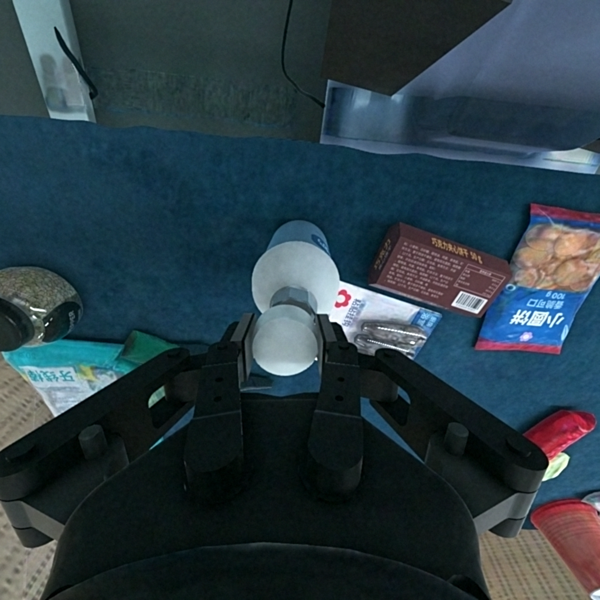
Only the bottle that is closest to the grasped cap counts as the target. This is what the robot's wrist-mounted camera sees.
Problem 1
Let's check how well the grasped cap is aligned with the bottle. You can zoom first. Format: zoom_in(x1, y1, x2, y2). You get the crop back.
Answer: zoom_in(240, 280, 360, 400)
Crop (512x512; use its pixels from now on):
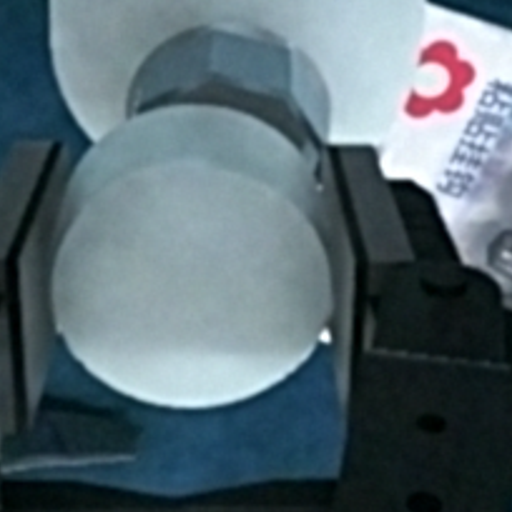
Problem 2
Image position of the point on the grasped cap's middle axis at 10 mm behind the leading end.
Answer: [193, 262]
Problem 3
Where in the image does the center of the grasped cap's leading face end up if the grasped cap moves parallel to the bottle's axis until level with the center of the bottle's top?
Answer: [198, 184]
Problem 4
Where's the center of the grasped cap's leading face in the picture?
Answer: [193, 225]
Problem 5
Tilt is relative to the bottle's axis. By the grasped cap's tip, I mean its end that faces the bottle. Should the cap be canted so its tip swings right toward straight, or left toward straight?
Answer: Right
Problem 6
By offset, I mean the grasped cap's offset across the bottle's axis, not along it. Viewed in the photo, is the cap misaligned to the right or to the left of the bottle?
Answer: Left
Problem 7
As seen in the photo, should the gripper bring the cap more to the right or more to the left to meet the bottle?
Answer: It should bring it more to the right.
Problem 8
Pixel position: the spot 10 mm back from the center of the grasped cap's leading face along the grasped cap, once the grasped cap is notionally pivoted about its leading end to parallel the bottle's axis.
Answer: [188, 270]
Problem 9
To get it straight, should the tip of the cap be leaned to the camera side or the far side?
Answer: Lean it 7° to the camera side.
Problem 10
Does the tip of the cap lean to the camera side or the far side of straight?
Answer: It leans to the far side, by 7°.
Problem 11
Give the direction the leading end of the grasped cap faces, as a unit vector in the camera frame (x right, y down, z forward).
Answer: [-0.04, -0.36, 0.93]
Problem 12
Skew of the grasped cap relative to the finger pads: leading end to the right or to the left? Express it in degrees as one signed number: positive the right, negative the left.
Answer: -1
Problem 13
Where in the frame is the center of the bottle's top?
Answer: [223, 165]
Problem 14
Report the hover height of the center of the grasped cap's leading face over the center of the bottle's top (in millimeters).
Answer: 10.4
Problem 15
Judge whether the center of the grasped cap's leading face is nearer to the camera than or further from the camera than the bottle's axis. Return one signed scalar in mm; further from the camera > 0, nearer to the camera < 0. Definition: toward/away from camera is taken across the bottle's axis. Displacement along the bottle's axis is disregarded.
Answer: 3.8
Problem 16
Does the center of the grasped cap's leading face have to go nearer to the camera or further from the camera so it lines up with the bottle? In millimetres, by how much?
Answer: 3.8 mm nearer
